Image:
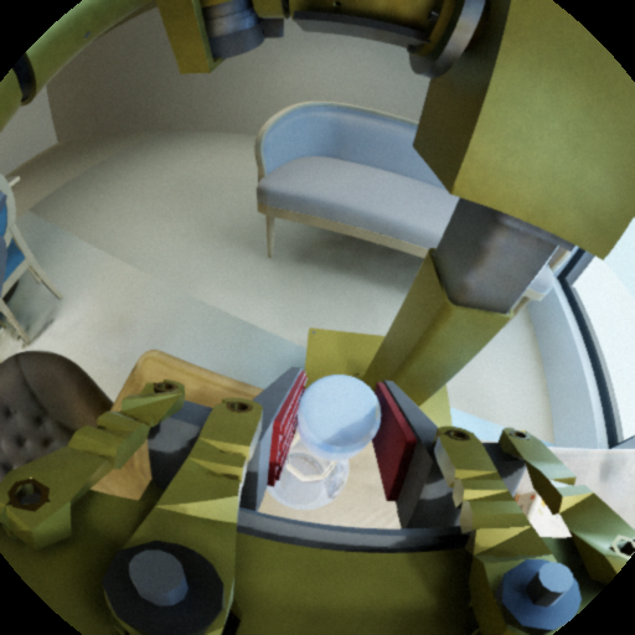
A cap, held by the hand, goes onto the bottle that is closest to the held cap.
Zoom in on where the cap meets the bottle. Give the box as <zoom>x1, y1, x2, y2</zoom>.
<zoom>240, 350, 390, 500</zoom>
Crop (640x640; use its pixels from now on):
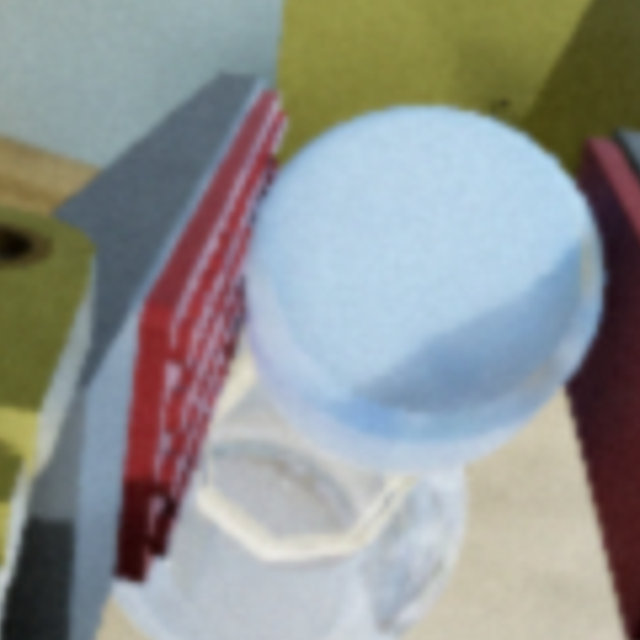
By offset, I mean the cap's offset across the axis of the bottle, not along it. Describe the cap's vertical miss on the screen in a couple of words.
Too far up
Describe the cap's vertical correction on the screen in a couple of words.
Move it down
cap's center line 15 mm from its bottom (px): [420, 285]
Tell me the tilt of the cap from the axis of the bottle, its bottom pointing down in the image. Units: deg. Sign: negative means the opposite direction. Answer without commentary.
-1.1
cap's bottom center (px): [406, 325]
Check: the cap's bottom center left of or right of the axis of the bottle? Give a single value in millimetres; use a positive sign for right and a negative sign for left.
8.4
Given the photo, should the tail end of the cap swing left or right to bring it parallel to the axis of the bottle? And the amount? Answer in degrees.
right, 4.8 degrees
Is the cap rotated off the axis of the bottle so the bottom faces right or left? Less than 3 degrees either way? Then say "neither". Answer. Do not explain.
right
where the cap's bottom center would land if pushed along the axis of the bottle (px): [381, 361]
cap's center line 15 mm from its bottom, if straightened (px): [434, 282]
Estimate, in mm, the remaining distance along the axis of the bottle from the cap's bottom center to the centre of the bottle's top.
Unclear when looking along the axis: probably 5 to 19 mm. A look from the side would settle it.
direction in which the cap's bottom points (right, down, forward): [-0.03, 0.60, 0.80]
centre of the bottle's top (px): [307, 441]
